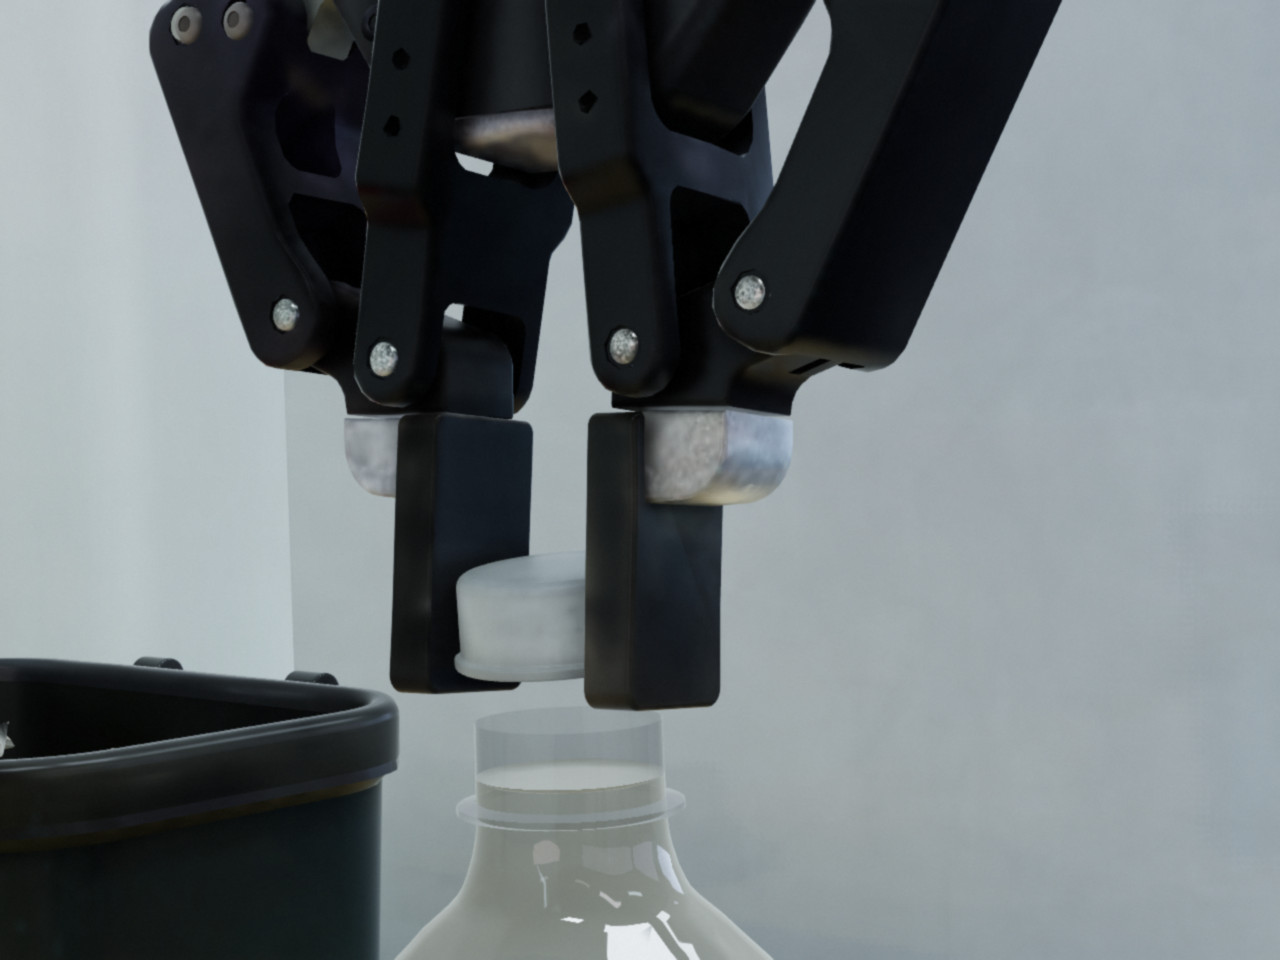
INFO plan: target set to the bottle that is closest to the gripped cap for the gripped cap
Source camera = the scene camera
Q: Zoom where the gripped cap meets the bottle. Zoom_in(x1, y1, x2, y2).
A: zoom_in(410, 430, 810, 830)
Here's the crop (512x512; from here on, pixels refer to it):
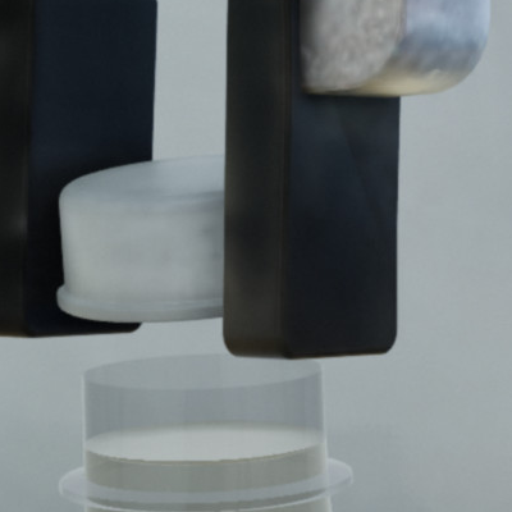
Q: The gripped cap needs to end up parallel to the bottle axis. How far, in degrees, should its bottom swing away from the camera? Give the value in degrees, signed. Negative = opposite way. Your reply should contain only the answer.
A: -5
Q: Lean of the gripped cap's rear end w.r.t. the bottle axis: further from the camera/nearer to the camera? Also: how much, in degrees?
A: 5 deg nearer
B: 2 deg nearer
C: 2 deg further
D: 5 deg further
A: A
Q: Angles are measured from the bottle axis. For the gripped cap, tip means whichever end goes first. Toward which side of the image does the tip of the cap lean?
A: Right
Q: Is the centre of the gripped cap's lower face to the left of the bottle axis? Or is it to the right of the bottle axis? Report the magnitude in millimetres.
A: left, 0.2 mm
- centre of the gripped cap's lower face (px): (198, 291)
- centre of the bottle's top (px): (205, 440)
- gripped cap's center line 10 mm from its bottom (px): (189, 196)
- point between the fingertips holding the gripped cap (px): (177, 343)
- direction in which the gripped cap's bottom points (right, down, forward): [0.09, 0.99, 0.13]
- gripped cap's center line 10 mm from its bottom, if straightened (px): (195, 195)
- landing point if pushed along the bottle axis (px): (203, 440)
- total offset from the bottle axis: 0.3 mm
